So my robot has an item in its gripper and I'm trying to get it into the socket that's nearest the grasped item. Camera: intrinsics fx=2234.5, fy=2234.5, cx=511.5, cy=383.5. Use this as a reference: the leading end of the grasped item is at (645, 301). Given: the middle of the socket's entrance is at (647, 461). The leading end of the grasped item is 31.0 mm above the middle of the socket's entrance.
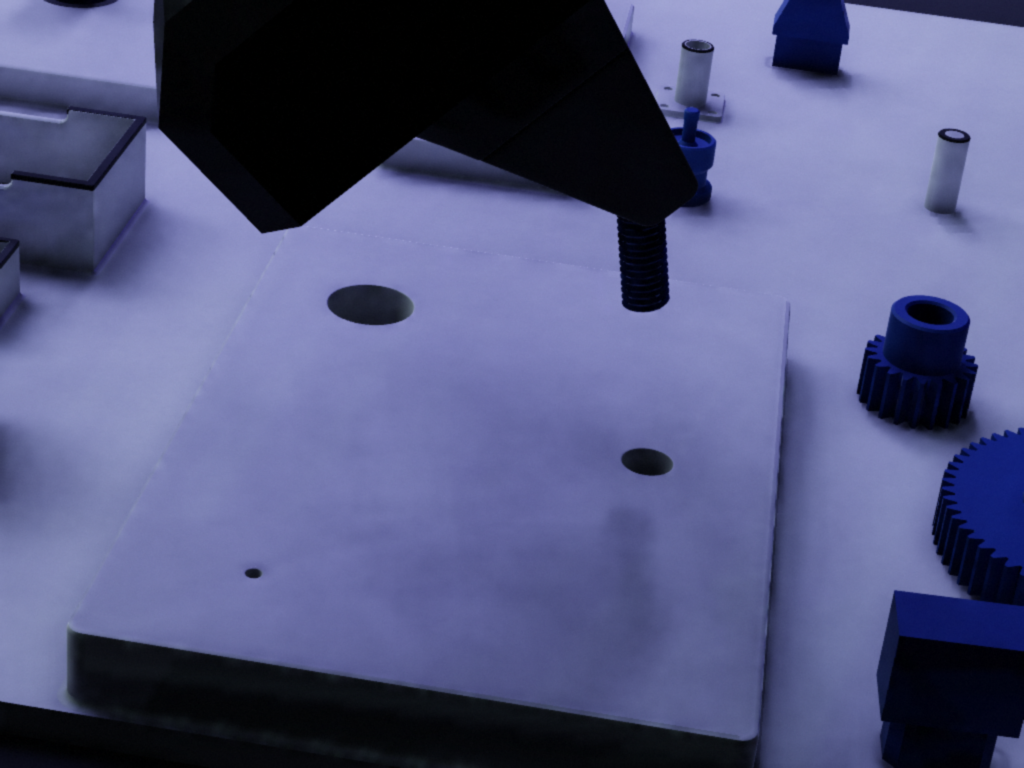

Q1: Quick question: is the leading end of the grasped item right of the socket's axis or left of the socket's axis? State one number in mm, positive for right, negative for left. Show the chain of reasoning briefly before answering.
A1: Bottom at (645, 301), socket at (647, 461)
Gap along the axis ≈ 31.0 mm
Pushed straight in, it lands at (624, 457)
Its miss has a component of 23.2 px left
Scale that way ≈ 5.67 px/mm
Offset = 23.2 / 5.67 = 4.1 mm
Final answer: -4.1
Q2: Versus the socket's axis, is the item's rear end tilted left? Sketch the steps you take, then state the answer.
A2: Bottom at (645, 301)
10 mm back along its center line: (642, 249)
If it were straight, that would be at (653, 248)
The difference has a component of 10.1 px left
At about 5.97 px/mm, that's 10.1 / 5.97 = 1.7 mm
Its rear end leans asin(1.7 / 10) = 10° that way, so its bottom points right
Final answer: yes
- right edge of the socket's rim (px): (672, 465)
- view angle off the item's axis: 61 degrees
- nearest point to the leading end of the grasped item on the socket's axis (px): (669, 305)
